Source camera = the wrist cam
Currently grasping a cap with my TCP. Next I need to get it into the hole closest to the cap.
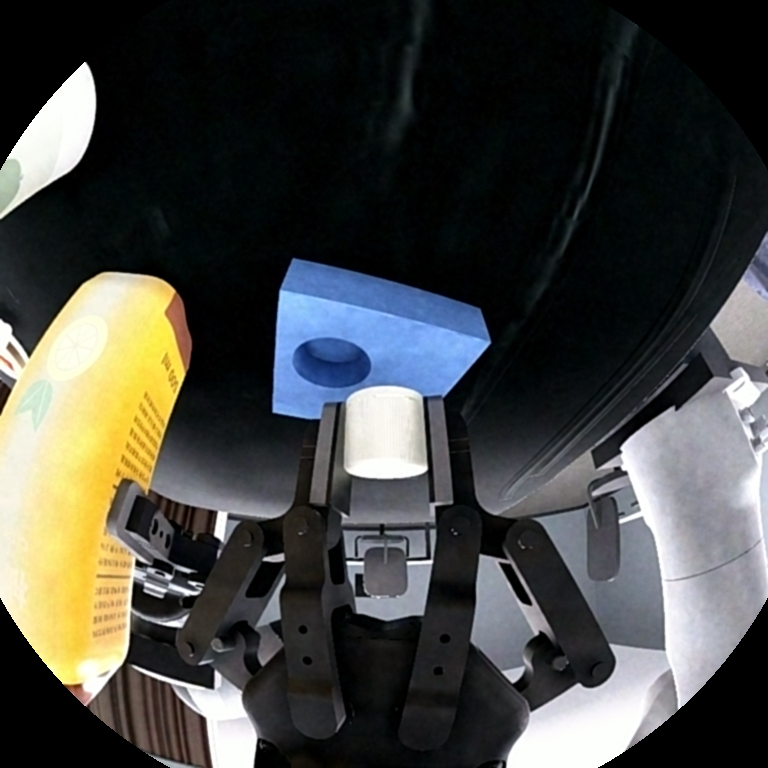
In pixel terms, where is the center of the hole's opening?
(331, 365)
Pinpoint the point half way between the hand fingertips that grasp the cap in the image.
(385, 426)
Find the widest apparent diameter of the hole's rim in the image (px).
80
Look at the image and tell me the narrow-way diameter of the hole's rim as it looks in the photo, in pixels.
50
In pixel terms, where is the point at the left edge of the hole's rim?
(292, 363)
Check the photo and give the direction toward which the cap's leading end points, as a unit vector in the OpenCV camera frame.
[-0.01, -0.88, 0.47]
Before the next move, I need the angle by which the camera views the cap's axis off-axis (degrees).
66
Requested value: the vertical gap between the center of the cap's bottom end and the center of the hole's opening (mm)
17
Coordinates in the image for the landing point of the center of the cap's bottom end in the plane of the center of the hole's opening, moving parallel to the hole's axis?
(385, 367)
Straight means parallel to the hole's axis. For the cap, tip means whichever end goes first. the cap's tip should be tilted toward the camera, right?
no
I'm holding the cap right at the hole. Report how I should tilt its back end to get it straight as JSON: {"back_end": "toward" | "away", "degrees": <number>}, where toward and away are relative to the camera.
{"back_end": "toward", "degrees": 7}
